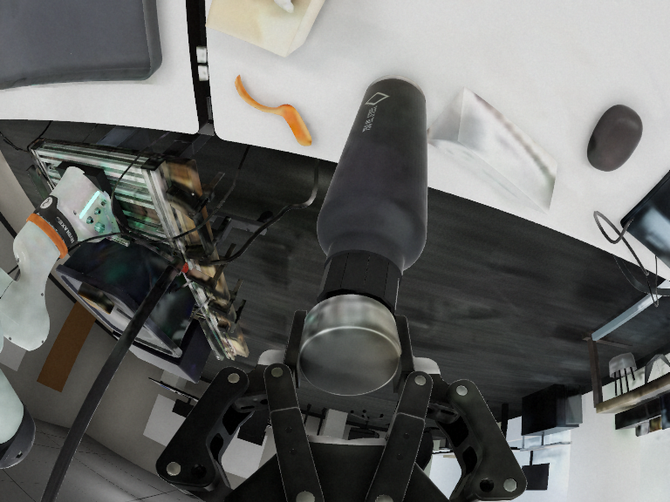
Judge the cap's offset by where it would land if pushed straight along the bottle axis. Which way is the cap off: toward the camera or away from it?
Away from the camera, 2.2 mm.

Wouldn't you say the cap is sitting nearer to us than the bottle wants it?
No

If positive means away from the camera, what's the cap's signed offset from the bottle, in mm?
+2.2 mm

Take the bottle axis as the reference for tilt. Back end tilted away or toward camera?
toward

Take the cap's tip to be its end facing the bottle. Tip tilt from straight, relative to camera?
28.3° away from the camera.

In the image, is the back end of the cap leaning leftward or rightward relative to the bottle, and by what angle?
Rightward, 9.0°
